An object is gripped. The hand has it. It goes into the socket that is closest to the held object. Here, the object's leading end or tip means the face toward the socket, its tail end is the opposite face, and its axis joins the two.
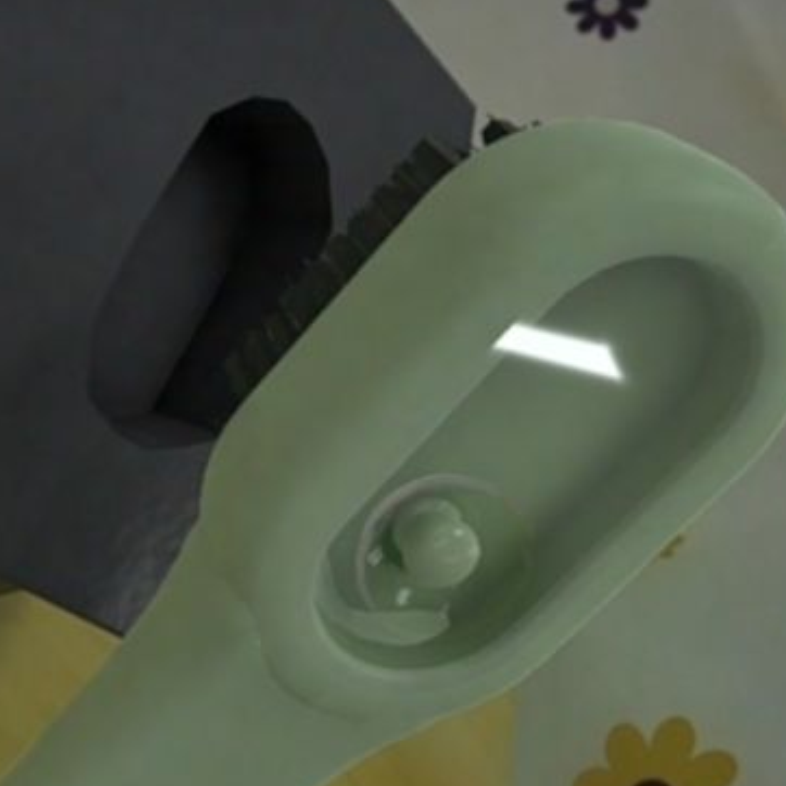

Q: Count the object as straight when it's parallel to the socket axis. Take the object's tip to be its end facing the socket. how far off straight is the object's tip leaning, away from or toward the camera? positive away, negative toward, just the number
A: +24°
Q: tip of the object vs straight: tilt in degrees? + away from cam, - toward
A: +24°
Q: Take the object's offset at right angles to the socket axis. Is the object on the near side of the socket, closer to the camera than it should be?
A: Yes
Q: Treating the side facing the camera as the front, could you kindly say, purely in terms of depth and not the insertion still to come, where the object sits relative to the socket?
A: In front of it
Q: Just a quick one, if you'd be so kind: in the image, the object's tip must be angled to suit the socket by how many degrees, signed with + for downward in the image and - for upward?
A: +20°
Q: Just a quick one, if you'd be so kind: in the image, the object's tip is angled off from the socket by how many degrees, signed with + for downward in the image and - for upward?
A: -20°
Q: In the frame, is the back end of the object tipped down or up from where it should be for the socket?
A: down
